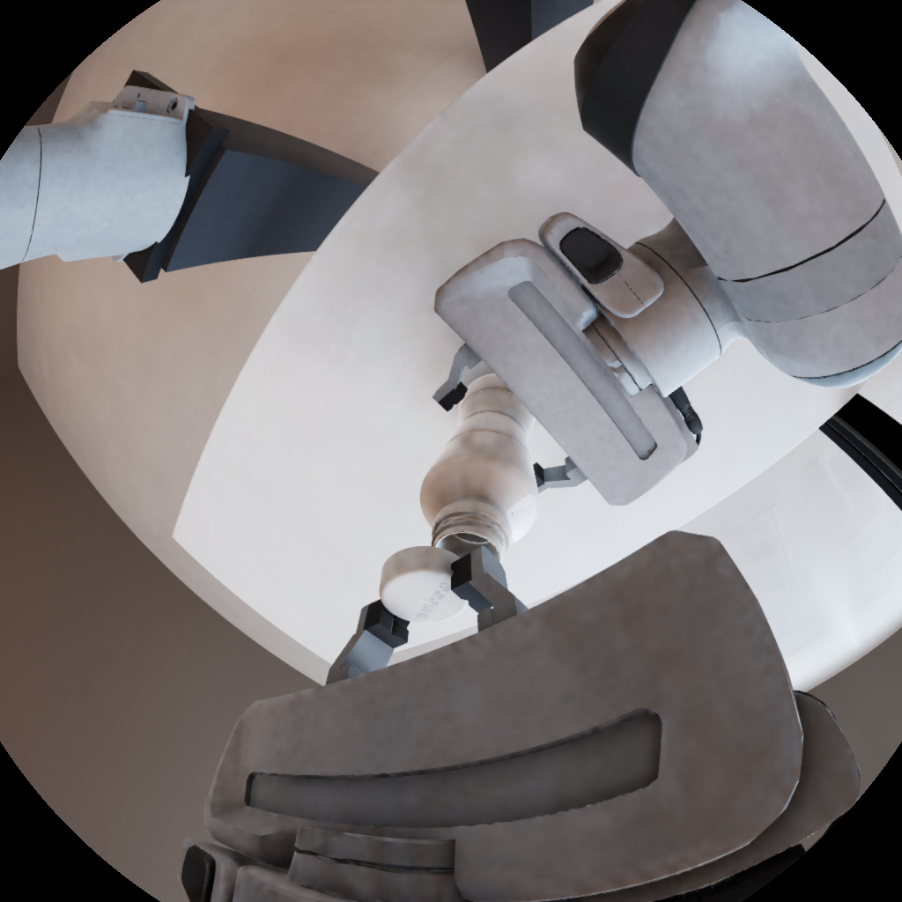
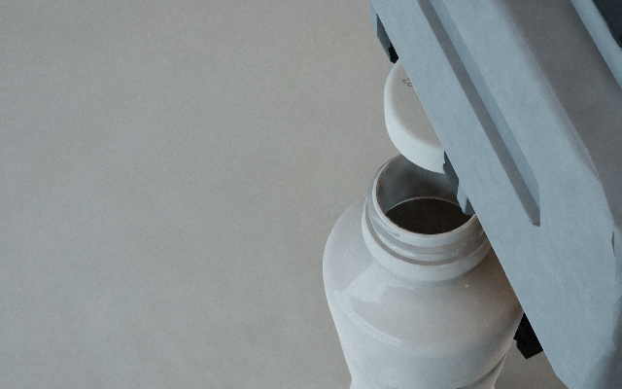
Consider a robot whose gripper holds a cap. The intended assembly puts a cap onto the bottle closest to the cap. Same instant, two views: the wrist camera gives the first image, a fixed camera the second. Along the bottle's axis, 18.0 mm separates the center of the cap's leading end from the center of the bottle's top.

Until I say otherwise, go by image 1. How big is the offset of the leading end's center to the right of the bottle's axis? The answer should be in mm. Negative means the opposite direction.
-15.7

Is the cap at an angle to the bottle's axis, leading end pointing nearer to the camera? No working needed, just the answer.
no

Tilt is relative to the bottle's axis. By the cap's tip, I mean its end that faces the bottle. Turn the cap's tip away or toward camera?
toward

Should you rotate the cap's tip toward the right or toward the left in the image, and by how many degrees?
Toward the right, 12.1°

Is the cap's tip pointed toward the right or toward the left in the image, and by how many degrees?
Toward the left, 12.1°
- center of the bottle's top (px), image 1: [467, 556]
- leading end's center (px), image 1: [425, 576]
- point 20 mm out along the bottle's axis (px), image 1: [459, 589]
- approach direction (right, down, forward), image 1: [0.19, -0.50, 0.85]
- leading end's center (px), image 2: [452, 113]
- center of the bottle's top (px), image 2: [429, 190]
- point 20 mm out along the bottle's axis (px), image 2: [431, 148]
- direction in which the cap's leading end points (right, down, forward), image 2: [0.10, 0.39, 0.91]
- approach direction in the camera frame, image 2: [0.06, 0.58, 0.81]
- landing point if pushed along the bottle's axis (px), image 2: [450, 151]
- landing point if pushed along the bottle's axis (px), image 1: [434, 548]

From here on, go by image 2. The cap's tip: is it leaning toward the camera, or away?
away
